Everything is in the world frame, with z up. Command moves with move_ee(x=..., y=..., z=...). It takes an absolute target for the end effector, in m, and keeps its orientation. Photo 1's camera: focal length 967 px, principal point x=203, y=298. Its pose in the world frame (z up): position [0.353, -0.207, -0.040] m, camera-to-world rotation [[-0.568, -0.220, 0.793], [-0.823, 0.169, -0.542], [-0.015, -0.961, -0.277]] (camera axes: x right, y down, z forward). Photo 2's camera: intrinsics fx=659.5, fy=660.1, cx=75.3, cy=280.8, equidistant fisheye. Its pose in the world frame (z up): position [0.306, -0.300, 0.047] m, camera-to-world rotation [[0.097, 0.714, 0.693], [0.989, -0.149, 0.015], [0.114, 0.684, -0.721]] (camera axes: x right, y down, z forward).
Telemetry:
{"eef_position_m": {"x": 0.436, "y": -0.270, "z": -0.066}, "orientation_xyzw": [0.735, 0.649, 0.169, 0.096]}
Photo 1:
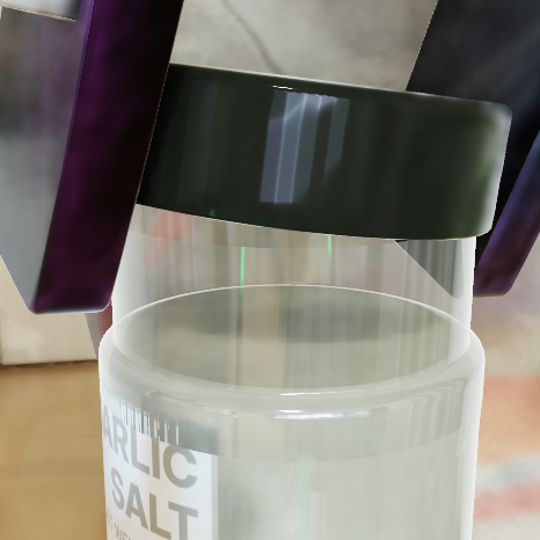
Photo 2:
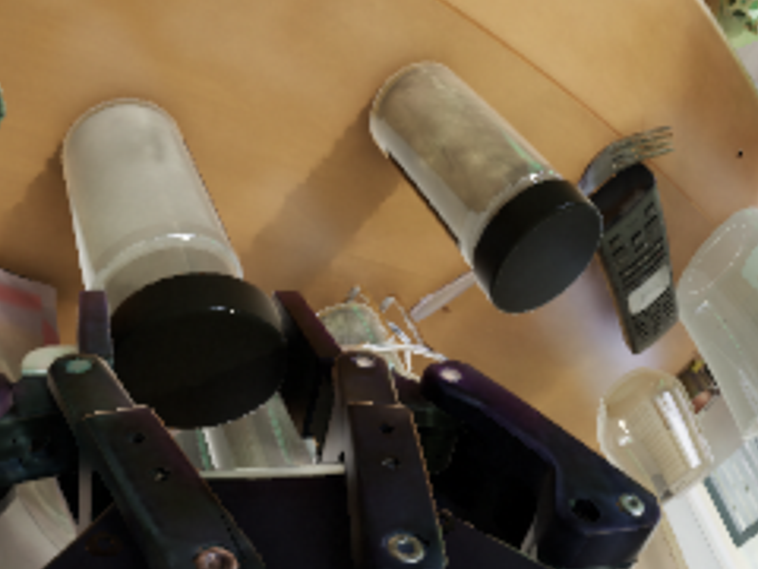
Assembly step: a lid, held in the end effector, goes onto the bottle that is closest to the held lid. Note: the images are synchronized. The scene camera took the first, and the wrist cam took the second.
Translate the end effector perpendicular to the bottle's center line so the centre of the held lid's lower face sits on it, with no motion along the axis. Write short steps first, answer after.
Now at {"x": 0.436, "y": -0.270, "z": -0.066}
Move by {"x": 0.001, "y": -0.003, "z": 0.000}
x: 0.436 + 0.001 = 0.437
y: -0.270 - 0.003 = -0.273
z: -0.066 + 0.000 = -0.066
Final answer: move_ee(x=0.437, y=-0.273, z=-0.066)
